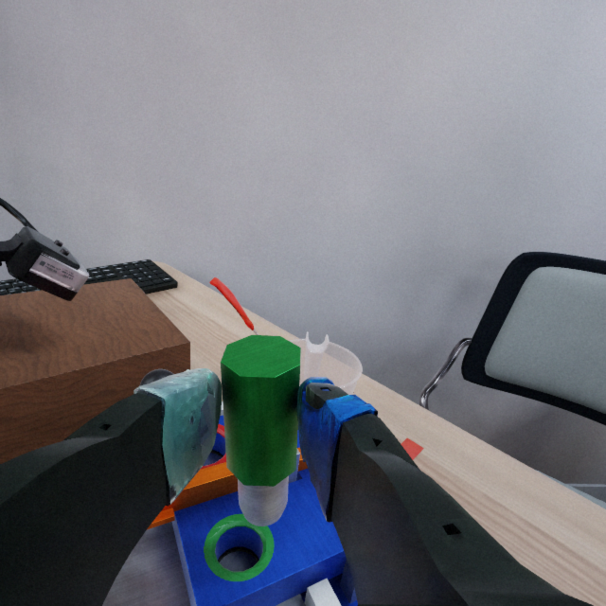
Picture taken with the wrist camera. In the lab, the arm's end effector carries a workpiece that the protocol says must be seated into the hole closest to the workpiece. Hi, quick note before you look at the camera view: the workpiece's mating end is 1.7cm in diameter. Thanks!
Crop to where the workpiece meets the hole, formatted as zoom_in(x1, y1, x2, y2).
zoom_in(60, 266, 400, 606)
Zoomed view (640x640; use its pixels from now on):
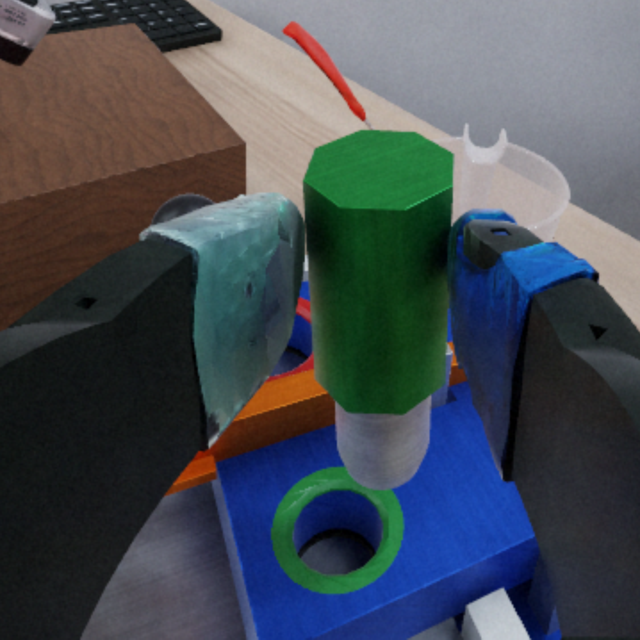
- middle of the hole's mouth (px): [338, 525]
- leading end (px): [383, 455]
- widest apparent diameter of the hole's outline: 98 px
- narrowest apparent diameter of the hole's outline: 91 px
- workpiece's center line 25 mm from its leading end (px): [382, 355]
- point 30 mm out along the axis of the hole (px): [346, 422]
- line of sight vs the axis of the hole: 34°
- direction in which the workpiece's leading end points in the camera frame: [-0.04, 0.91, 0.42]
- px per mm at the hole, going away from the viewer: 4.7
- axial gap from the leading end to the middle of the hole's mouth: 27 mm
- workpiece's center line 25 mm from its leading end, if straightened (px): [393, 355]
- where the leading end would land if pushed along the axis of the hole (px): [374, 549]
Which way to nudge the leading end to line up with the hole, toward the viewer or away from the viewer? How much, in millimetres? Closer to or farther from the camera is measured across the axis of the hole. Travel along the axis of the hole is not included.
5 mm away
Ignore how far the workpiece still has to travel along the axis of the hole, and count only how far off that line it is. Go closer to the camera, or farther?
Farther.
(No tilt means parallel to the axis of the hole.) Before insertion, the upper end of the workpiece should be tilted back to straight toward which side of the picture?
Right
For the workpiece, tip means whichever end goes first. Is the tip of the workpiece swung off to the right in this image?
Yes.
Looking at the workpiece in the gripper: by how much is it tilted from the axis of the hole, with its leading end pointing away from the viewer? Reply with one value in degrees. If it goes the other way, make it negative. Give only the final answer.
0
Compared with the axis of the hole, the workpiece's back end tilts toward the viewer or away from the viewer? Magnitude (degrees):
0°
